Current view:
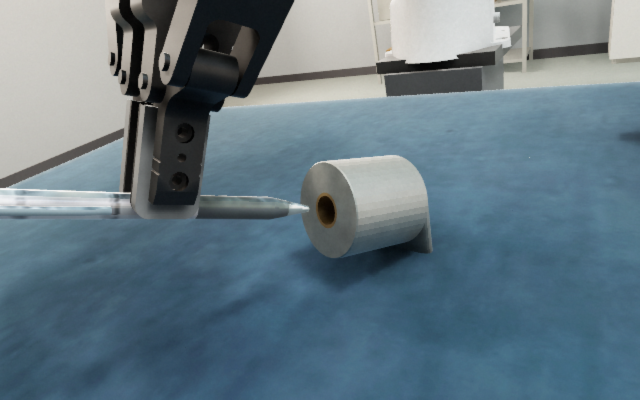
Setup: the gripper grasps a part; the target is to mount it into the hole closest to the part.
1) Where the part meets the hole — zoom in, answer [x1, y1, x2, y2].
[270, 160, 370, 260]
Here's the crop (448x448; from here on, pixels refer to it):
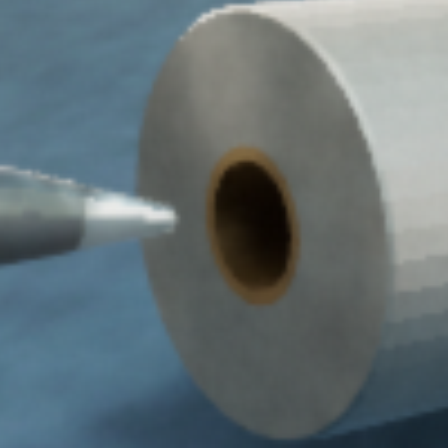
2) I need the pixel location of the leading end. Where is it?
(167, 219)
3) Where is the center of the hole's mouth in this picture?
(251, 226)
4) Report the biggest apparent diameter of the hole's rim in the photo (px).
133 px
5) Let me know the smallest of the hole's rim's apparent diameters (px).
75 px
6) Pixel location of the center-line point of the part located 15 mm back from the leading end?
(44, 217)
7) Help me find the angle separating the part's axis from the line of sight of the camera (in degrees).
53°
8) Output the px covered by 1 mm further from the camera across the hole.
5.4
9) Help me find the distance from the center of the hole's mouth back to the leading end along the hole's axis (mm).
10 mm
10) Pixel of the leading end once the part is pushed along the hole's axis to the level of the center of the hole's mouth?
(246, 206)
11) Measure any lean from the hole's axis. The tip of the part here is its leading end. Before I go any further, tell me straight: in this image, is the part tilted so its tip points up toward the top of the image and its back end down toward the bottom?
No
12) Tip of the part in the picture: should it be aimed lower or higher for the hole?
higher
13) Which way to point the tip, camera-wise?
Toward the camera.
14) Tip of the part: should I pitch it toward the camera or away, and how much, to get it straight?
Toward, 5°
